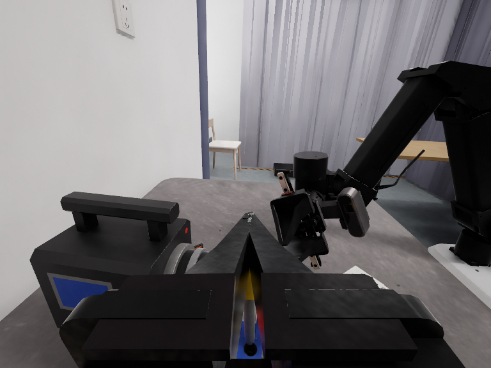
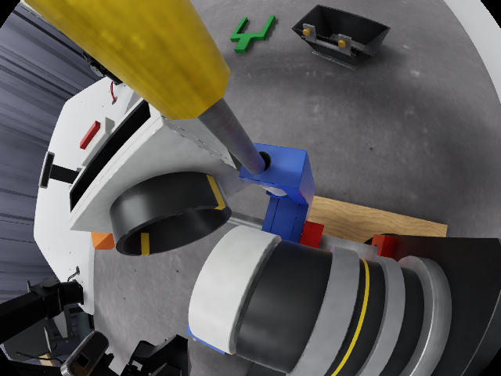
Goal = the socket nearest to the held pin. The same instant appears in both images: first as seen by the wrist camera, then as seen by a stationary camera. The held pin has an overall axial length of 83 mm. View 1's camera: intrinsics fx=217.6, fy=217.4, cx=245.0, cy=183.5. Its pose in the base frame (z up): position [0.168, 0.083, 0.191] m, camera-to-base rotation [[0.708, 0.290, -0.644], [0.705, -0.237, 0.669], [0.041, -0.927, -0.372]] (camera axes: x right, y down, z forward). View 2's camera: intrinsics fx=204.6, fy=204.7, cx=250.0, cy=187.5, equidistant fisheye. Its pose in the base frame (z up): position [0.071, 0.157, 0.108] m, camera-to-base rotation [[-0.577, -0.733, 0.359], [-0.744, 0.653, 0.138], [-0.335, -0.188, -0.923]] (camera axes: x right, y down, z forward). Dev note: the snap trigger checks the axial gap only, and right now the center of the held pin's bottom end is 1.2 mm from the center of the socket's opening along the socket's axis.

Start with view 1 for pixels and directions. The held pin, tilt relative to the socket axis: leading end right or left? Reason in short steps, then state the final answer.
Leading end at [249, 342]
50 mm back along its center line: [249, 290]
If it were straight, that would be at [253, 288]
The difference has a component of 4.5 px left
At about 1.65 px/mm, that's 4.5 / 1.65 = 2.7 mm
Its tail end leans asin(2.7 / 50) = 3° that way, so its leading end points right
So: Right
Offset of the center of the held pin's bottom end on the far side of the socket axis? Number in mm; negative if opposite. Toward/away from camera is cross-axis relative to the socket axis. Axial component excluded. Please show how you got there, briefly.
View 1: leading end at [249, 342], socket at [250, 349]
View 2: leading end at [259, 169], socket at [260, 161]
Let g be the gap along the axis, d the offset away from view 1's camera, and s the offset to the right in view 1
s ≈ -0.7 mm
In view 1 it looks 3.8 mm out along the axis: 0.52 g + 0.86 d = 3.8
In view 2 it looks -2.0 mm out along the axis: 0.42 g - 0.54 d + 0.73 s = -2.0
Solving: g = 1.2 mm, d = 3.7 mm
So: 3.7
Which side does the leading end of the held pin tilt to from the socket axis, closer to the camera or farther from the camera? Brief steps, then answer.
If it were straight, the held pin would be seen about 32° from end-on
It's seen about 30° from end-on
Its tail end leans 32 - 30 = 2° closer to the camera, so its leading end points farther from the camera
So: Farther
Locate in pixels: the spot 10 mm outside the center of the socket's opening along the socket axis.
[251, 339]
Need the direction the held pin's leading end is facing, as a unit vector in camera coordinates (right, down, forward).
[0.02, 0.91, 0.41]
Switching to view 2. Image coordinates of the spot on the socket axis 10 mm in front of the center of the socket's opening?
[252, 153]
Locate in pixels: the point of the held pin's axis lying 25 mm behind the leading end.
[239, 143]
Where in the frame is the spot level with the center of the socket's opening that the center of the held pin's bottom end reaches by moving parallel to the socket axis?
[260, 170]
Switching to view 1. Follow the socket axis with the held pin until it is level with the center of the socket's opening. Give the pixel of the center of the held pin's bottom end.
[249, 343]
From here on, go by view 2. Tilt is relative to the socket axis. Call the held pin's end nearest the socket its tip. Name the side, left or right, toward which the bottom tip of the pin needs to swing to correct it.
right
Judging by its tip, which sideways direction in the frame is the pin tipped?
Left
